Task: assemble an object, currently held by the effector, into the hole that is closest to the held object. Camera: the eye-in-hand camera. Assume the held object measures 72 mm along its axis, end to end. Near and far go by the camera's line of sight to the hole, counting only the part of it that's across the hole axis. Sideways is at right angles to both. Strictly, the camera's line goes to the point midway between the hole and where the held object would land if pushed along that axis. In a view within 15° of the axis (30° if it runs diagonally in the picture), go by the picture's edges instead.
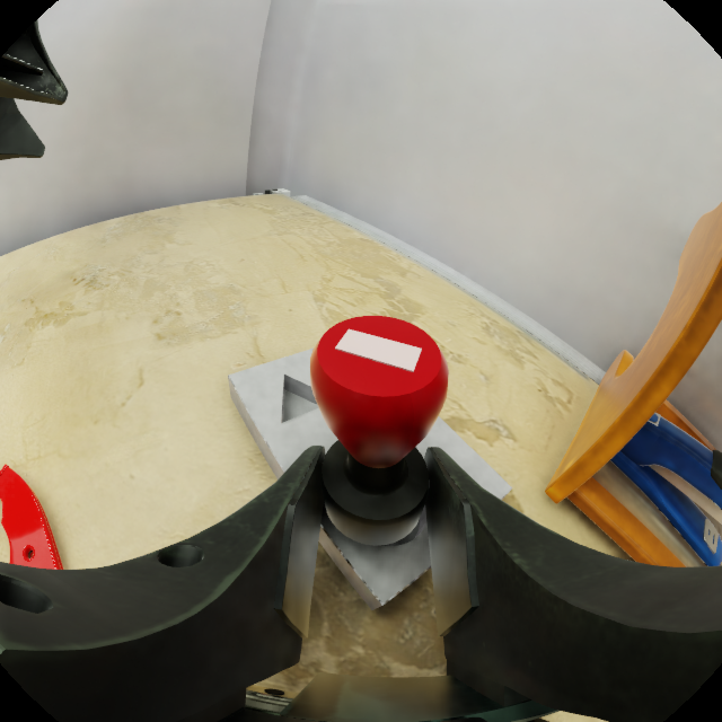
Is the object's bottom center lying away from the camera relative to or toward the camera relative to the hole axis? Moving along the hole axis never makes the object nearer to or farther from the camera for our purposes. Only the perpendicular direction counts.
Toward
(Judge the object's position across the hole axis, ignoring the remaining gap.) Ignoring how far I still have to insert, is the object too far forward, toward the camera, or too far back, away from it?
It's too far forward.
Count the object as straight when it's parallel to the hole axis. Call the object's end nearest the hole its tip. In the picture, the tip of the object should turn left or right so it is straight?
left
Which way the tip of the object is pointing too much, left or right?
It points too much to the right.
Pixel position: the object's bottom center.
[372, 500]
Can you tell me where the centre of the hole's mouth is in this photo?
[383, 500]
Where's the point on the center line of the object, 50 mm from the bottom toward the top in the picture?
[372, 415]
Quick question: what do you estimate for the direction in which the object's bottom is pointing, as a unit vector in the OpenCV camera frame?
[0.03, 0.78, 0.62]
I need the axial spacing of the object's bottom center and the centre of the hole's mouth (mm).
4.9 mm
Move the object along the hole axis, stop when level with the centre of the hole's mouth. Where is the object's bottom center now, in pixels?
[370, 505]
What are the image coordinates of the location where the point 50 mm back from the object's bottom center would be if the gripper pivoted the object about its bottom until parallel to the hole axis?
[410, 421]
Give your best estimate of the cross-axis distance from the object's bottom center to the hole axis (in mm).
6.0 mm
